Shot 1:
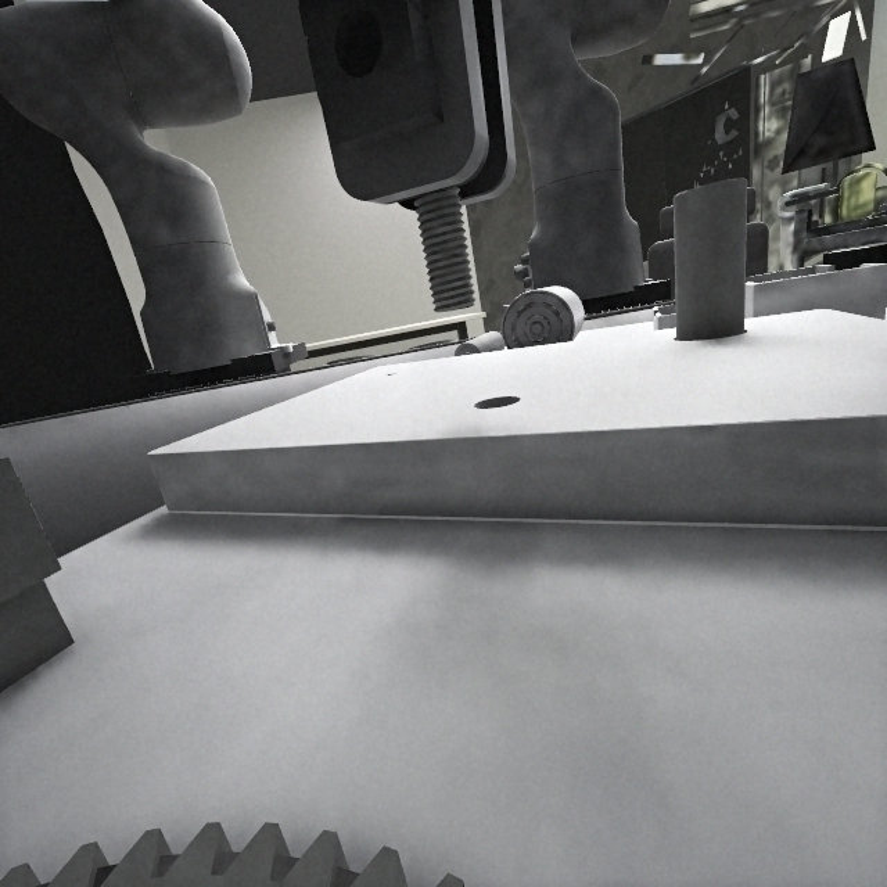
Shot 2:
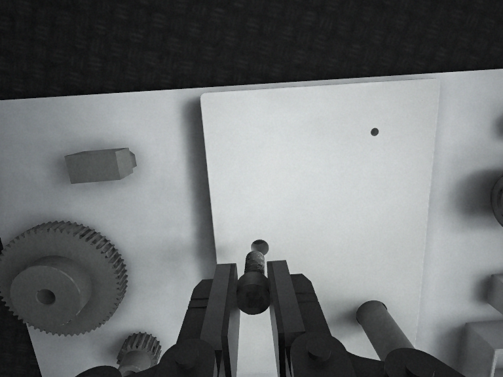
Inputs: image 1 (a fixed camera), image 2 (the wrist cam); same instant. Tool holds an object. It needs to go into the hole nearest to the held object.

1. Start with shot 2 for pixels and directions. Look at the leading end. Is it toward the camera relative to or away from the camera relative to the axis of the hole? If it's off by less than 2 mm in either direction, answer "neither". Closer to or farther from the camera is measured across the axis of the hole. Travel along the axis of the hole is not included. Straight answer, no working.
Toward
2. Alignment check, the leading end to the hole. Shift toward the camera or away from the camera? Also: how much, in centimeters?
0.45 cm away
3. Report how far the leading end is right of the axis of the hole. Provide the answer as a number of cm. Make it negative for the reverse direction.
-0.25
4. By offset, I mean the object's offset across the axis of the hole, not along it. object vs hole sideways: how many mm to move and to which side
2.5 mm, right
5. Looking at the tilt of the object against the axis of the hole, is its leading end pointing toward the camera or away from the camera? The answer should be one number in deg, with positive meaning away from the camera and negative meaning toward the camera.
-1
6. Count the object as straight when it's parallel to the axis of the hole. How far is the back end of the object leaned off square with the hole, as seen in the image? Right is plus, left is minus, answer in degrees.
-4°
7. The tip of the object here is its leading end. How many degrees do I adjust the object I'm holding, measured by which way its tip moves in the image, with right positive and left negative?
-4°
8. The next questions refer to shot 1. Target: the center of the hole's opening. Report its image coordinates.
(496, 401)
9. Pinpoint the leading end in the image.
(455, 308)
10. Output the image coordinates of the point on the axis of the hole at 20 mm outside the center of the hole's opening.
(481, 295)
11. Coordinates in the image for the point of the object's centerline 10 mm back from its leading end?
(445, 249)
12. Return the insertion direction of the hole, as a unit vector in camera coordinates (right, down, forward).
[0.17, 0.94, 0.29]
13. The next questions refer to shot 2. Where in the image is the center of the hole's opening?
(259, 248)
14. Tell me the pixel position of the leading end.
(255, 258)
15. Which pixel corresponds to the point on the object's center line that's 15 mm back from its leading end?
(254, 278)
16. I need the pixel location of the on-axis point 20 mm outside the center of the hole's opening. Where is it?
(262, 269)
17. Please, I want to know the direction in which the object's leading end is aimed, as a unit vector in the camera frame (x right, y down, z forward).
[0.04, -0.27, 0.96]
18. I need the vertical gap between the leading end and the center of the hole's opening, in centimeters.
1.85
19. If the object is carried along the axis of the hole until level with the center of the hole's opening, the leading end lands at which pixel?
(253, 240)
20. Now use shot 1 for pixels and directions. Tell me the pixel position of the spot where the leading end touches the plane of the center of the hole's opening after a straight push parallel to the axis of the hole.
(471, 407)
